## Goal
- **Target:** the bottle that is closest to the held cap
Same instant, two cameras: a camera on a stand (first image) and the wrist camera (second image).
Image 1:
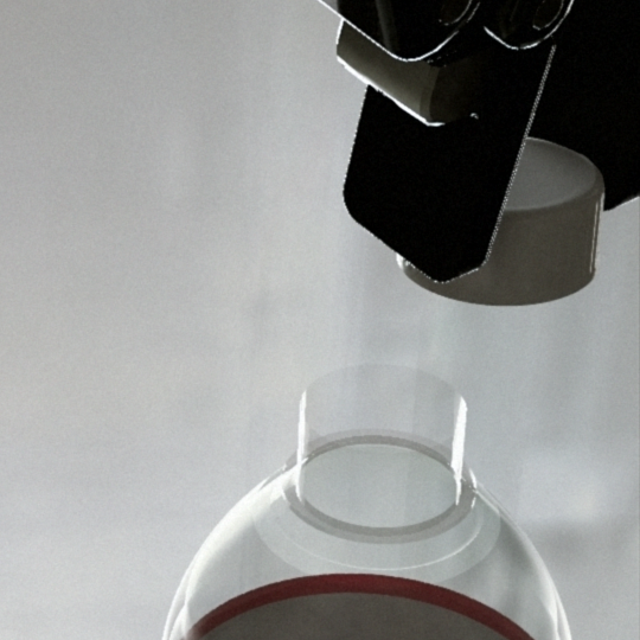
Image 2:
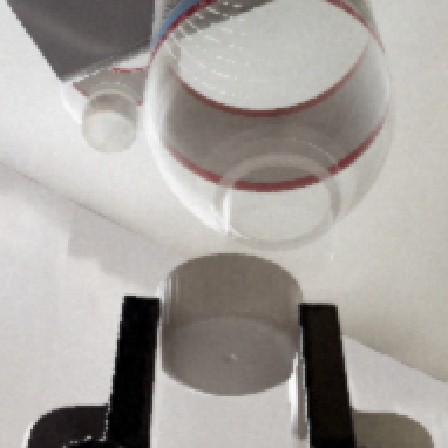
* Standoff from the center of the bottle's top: 36.7 mm
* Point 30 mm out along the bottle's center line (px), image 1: [391, 304]
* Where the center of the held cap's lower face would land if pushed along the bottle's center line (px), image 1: [474, 475]
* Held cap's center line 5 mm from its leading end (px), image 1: [500, 226]
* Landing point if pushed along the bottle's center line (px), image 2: [227, 177]
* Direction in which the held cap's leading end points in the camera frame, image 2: [-0.02, -0.64, 0.77]
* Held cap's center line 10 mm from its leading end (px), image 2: [229, 345]

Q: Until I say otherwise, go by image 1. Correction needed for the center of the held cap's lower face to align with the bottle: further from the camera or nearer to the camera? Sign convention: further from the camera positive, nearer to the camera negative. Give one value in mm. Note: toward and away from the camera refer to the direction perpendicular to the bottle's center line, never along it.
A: -3.1

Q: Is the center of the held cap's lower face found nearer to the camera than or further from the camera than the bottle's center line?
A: Further

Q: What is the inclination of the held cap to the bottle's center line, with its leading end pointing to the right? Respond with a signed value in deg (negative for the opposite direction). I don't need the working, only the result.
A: 1.4
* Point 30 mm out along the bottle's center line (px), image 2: [285, 307]

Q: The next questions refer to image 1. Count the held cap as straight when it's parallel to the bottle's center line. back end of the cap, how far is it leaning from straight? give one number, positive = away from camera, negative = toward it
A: +2.2°

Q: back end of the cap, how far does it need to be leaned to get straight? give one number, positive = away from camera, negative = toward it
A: -2.2°
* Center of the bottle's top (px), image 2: [277, 207]
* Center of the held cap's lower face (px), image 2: [229, 303]
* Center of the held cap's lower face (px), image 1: [497, 258]
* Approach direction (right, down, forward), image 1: [0.03, 0.80, 0.60]
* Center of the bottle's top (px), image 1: [378, 479]
